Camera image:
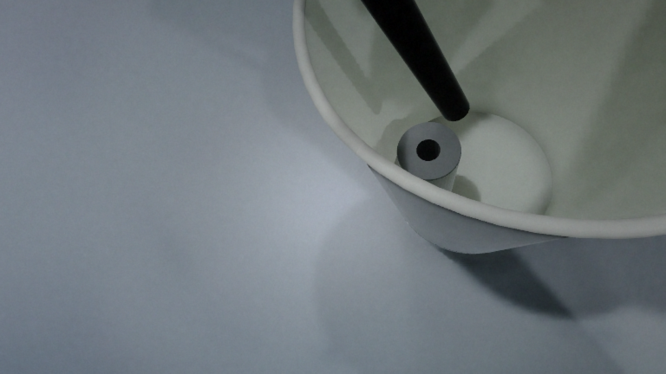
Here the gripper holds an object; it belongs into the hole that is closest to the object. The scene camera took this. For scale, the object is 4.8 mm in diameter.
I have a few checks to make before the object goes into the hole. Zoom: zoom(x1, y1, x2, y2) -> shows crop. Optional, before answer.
zoom(290, 0, 550, 260)
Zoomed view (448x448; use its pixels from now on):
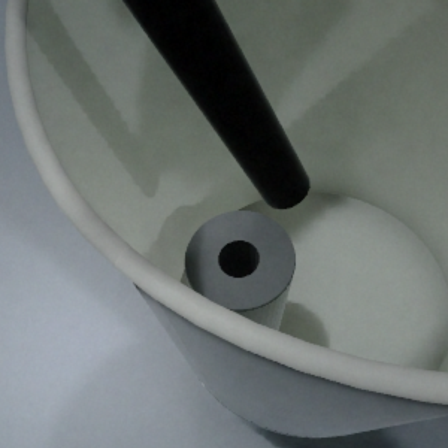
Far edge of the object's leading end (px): [287, 166]
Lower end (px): [285, 187]
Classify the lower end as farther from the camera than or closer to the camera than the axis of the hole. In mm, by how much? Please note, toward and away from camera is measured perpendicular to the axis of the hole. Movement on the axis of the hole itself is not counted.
3.3 mm closer
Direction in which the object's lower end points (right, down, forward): [0.55, 0.26, 0.79]
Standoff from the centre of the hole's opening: 28.9 mm
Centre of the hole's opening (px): [238, 258]
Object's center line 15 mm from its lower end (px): [237, 110]
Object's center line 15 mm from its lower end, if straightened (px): [301, 97]
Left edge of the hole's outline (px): [218, 257]
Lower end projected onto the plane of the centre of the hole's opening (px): [270, 281]
